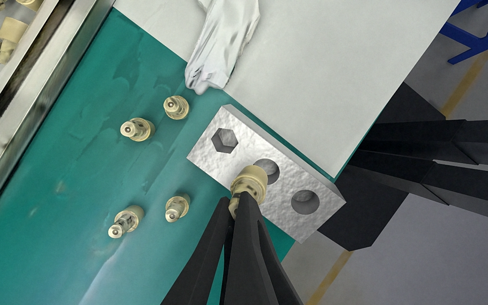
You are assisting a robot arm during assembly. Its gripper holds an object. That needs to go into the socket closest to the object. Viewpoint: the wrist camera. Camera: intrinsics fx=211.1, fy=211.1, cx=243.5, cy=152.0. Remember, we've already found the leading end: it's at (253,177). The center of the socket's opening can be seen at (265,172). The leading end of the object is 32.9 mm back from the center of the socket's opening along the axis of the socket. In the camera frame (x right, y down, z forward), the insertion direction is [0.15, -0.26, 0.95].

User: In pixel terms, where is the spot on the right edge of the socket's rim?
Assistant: (279,174)
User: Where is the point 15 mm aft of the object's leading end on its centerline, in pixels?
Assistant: (249,188)
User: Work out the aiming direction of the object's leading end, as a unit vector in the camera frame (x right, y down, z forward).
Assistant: [0.24, -0.34, 0.91]
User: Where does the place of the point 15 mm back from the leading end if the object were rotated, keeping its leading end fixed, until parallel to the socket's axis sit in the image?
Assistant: (251,186)
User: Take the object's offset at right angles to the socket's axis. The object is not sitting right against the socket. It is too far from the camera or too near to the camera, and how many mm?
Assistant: Too near to the camera, by 6 mm.
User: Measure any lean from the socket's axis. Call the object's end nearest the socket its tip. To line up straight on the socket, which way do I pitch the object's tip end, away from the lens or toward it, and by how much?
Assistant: Away from the lens, 6.1°
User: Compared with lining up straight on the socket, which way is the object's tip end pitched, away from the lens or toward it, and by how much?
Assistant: Toward the lens, 6.1°
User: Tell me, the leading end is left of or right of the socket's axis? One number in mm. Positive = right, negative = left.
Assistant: -8
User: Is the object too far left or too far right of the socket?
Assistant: left
